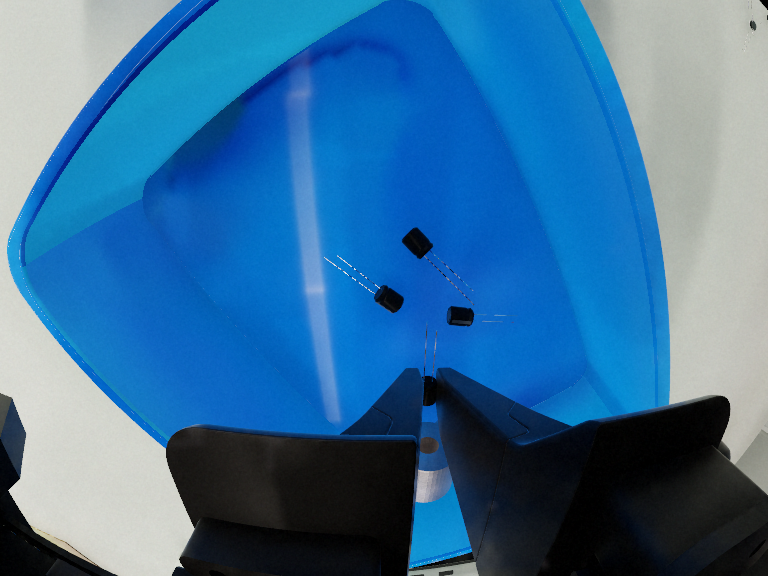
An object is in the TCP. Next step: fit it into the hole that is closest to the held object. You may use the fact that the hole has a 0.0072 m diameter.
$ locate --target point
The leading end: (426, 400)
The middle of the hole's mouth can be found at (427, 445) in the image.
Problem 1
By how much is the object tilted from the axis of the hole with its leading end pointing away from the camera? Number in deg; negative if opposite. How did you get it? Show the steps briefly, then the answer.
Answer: Leading end at (426, 400)
20 mm back along its center line: (431, 349)
If it were straight, that would be at (431, 349)
The difference has a component of 0.0 px away from the camera
At about 2.16 px/mm, that's 0.0 / 2.16 = 0.0 mm
Its rear end leans asin(0.0 / 20) = 0° that way
Final answer: 0

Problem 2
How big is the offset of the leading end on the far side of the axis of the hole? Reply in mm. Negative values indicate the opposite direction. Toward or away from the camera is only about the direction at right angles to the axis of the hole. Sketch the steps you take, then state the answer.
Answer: Leading end at (426, 400), hole at (427, 445)
Gap along the axis ≈ 16.0 mm
Pushed straight in, it lands at (422, 432)
Its miss has a component of 11.9 px away from the camera
Scale that way ≈ 2.28 px/mm
Offset = 11.9 / 2.28 = 5.2 mm
Final answer: 5.2

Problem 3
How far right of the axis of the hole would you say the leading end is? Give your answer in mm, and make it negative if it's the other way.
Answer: -2.4

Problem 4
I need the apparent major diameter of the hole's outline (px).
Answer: 22

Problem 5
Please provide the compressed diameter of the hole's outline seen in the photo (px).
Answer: 17

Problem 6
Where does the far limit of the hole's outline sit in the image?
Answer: (428, 436)
